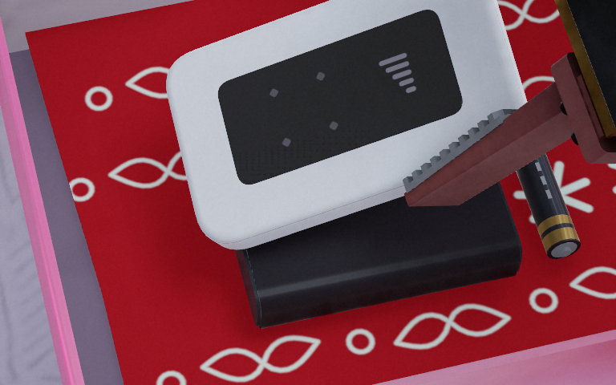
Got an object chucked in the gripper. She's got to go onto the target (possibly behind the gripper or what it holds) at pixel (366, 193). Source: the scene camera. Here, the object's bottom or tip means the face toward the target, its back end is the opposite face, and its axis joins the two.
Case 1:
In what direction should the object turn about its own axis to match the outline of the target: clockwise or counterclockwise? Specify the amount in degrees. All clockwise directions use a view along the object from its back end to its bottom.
Counterclockwise, 2°
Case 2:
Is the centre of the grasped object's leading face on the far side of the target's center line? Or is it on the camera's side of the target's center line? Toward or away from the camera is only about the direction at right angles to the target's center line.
Far side
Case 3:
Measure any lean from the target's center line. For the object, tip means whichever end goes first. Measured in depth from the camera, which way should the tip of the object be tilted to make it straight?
Toward the camera
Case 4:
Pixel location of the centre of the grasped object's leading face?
(352,111)
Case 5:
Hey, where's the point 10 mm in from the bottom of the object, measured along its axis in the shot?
(341,101)
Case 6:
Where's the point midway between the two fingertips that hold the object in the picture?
(395,86)
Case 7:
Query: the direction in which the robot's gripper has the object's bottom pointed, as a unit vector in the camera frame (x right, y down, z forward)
[0.31, 0.24, 0.92]
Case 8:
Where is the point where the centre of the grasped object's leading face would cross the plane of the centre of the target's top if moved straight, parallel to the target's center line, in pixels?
(348,161)
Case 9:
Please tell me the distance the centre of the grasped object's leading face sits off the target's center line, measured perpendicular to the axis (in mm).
11.9 mm
